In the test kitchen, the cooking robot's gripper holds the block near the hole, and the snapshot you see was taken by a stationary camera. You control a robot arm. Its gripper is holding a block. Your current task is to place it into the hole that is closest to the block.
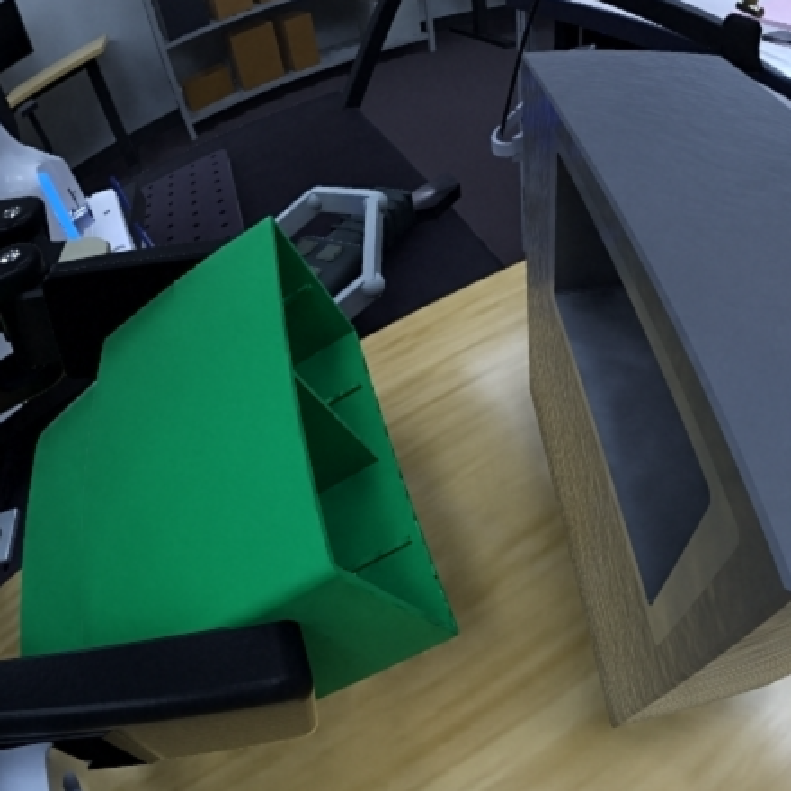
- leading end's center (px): [346, 401]
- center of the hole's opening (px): [603, 356]
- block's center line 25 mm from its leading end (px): [211, 486]
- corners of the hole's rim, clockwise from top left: [557, 149], [713, 498], [649, 608], [554, 296]
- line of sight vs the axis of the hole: 76°
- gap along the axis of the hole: 36.3 mm
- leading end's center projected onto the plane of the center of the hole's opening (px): [607, 358]

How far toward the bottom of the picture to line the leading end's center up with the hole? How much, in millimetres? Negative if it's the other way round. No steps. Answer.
-0.3

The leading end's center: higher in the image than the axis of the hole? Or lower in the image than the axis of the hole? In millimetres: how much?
lower, 0.3 mm

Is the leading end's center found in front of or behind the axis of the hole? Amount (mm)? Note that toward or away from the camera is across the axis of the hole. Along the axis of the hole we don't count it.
in front, 2.0 mm

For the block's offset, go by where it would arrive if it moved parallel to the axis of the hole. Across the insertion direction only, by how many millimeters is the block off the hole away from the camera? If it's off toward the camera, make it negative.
-2.0 mm

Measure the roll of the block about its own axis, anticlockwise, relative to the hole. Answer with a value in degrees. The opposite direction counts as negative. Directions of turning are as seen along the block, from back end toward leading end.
0

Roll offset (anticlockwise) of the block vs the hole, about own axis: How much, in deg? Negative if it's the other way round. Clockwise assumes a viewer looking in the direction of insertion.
0

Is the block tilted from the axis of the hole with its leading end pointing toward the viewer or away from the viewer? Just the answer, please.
toward

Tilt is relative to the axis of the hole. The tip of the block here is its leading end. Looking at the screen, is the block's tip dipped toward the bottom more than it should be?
No

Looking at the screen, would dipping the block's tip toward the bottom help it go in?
Yes
